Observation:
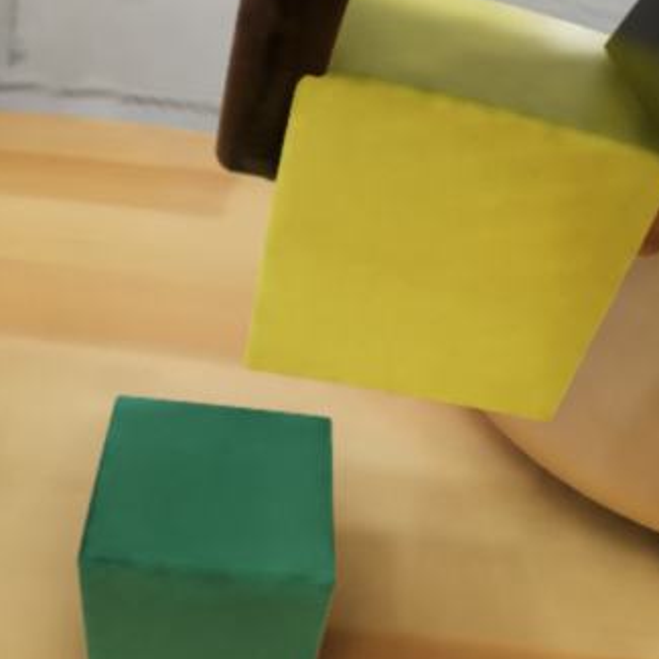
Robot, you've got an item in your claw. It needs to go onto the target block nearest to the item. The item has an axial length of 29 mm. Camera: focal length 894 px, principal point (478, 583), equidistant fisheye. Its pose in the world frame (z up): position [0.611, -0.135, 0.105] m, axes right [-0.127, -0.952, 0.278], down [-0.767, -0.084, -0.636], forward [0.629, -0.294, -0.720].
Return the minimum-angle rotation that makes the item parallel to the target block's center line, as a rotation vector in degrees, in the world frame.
[-1, 5, 0]

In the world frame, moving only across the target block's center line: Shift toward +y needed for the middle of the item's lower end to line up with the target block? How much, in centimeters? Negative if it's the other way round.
1.7

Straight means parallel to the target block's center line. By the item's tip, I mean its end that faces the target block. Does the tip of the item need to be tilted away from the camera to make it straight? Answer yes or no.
no

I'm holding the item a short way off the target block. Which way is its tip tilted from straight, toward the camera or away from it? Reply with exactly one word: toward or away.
away

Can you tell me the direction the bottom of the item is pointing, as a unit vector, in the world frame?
[0.09, 0.01, -1.00]

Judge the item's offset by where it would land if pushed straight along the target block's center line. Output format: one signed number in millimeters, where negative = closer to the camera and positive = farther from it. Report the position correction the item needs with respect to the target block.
-1

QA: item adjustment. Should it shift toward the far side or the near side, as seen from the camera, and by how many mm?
Near side, 1 mm

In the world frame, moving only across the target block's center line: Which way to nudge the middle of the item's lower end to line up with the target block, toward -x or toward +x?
+x

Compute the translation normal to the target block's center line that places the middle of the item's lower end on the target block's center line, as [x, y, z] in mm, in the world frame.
[0.8, 16.6, 0.0]

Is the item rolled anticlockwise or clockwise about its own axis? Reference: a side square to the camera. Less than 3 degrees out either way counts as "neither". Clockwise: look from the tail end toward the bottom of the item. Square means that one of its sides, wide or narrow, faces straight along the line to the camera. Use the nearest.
Anticlockwise

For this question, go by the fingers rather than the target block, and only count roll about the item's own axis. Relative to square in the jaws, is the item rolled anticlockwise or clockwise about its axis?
Clockwise

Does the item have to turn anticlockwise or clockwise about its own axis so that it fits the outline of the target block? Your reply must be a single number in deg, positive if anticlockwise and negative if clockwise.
3

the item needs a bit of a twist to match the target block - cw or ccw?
ccw

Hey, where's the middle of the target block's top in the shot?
(215, 479)

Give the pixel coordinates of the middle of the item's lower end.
(401, 303)

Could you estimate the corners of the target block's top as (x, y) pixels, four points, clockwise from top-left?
(115, 391), (333, 414), (338, 584), (73, 561)

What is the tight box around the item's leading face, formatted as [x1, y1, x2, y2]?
[242, 206, 550, 425]

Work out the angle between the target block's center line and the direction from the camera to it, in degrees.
46 degrees

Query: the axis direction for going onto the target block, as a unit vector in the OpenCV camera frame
[-0.28, 0.64, 0.72]

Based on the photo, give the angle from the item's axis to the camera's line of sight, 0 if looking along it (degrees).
55 degrees

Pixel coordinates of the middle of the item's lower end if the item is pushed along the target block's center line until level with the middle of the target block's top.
(350, 497)
